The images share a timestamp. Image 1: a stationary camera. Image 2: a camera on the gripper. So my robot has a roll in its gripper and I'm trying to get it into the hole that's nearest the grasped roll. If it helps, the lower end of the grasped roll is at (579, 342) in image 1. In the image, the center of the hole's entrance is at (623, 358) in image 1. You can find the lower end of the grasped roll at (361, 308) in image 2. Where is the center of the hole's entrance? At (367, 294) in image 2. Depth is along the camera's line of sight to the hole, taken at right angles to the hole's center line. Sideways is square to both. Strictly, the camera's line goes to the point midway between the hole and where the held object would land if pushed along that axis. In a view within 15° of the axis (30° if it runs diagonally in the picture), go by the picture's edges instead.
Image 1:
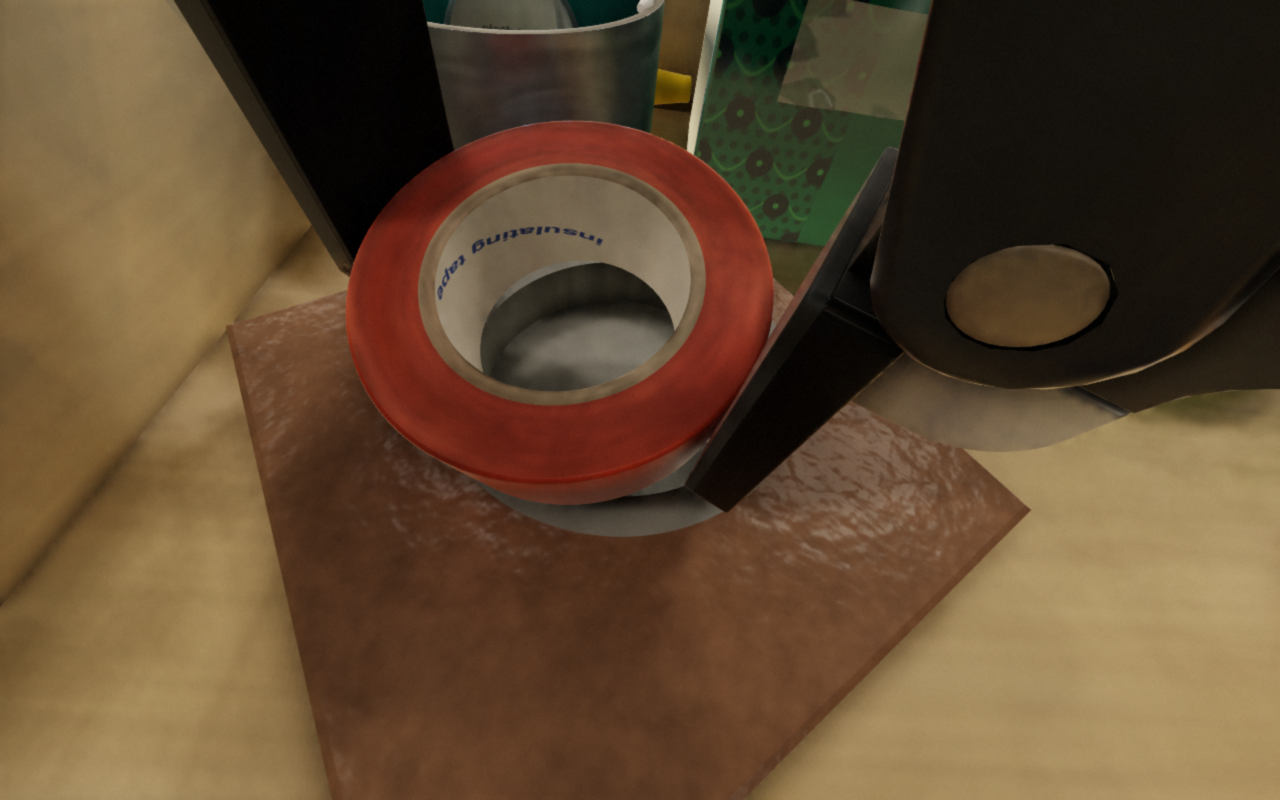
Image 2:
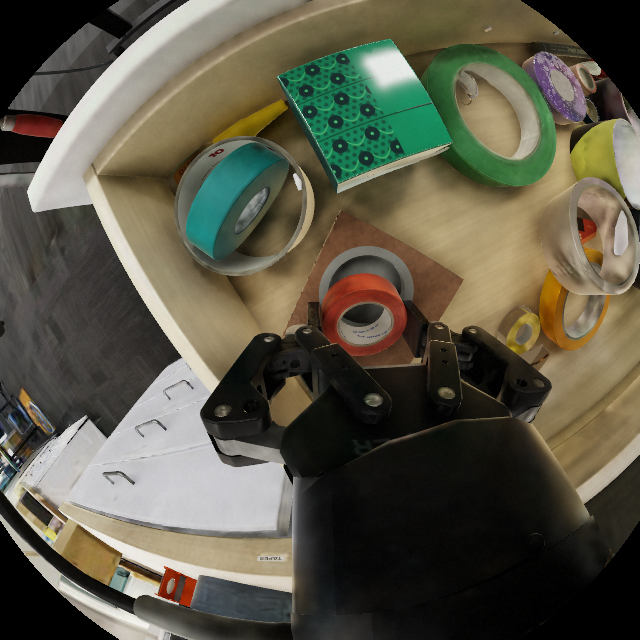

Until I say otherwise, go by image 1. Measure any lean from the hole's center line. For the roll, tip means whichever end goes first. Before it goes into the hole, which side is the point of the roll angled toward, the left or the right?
It's angled toward the right.
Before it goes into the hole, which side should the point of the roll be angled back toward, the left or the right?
It should be angled back toward the left.
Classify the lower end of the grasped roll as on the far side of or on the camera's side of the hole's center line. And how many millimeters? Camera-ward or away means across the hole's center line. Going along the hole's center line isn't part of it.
4 mm to the camera's side
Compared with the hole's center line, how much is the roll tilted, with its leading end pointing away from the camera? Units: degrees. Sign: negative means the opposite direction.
+14
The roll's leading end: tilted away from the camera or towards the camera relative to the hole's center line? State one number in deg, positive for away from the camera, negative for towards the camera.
+14
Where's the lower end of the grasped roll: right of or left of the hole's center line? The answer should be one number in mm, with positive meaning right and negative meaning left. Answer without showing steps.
-8
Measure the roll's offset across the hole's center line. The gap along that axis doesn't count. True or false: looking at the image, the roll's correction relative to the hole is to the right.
True
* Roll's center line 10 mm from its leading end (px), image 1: (571, 310)
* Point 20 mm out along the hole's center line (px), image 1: (631, 274)
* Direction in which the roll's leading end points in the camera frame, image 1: [-0.02, 0.34, 0.94]
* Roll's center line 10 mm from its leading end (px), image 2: (363, 317)
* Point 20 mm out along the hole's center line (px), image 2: (371, 304)
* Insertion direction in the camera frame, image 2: [0.04, -0.41, 0.91]
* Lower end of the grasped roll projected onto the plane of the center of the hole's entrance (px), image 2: (359, 303)
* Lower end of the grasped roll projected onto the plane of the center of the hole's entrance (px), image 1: (579, 371)
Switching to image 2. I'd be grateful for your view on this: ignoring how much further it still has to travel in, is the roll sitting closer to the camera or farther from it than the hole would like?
farther
